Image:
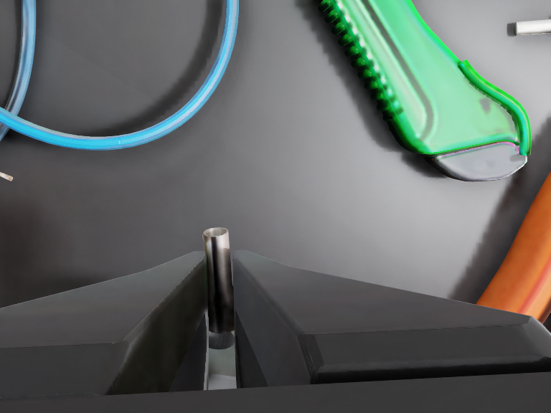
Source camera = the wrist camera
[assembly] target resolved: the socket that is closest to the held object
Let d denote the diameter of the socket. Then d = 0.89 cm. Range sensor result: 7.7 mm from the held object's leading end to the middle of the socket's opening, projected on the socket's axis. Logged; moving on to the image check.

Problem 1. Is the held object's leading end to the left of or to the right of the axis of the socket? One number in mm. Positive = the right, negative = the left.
1.1

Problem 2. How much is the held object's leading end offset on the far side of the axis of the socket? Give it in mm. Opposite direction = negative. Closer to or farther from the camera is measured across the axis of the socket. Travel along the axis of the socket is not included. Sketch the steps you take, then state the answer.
Leading end at (223, 324), socket at (215, 337)
Gap along the axis ≈ 7.7 mm
Pushed straight in, it lands at (216, 355)
Its miss has a component of 17.4 px nearer to the camera
Scale that way ≈ 2.74 px/mm
Offset = 17.4 / 2.74 = 6.4 mm
Answer: -6.4

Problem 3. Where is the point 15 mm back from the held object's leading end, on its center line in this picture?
(217, 258)

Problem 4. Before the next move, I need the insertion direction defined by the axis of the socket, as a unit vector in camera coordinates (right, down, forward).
[-0.22, 0.91, 0.34]

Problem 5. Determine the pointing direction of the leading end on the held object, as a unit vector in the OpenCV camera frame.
[0.04, 0.95, 0.32]
